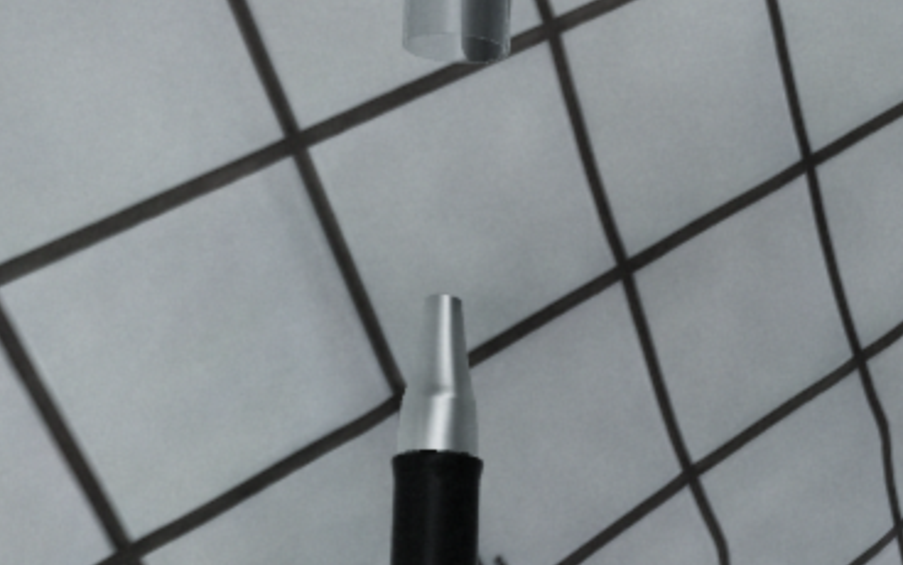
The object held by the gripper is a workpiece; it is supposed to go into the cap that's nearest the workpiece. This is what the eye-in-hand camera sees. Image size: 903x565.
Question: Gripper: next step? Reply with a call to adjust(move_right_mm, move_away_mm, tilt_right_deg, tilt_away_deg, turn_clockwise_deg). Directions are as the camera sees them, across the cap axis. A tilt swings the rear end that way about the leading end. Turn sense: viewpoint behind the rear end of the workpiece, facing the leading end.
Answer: adjust(0.0, -1.6, -1, 12, 0)
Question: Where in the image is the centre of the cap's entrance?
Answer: (455, 48)
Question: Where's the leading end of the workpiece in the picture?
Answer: (442, 297)
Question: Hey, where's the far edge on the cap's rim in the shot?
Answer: (454, 61)
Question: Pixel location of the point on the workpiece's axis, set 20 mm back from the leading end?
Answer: (435, 508)
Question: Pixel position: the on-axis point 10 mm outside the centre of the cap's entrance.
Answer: (449, 163)
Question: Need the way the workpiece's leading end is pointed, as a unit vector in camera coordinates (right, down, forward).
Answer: [0.03, -1.00, 0.07]
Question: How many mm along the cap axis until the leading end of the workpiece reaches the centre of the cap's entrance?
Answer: 21.9 mm
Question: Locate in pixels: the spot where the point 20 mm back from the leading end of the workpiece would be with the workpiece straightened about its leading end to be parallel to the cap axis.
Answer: (432, 508)
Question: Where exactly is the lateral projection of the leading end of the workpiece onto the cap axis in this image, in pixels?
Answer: (443, 296)
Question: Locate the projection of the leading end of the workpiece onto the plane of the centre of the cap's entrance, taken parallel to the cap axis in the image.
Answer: (454, 53)
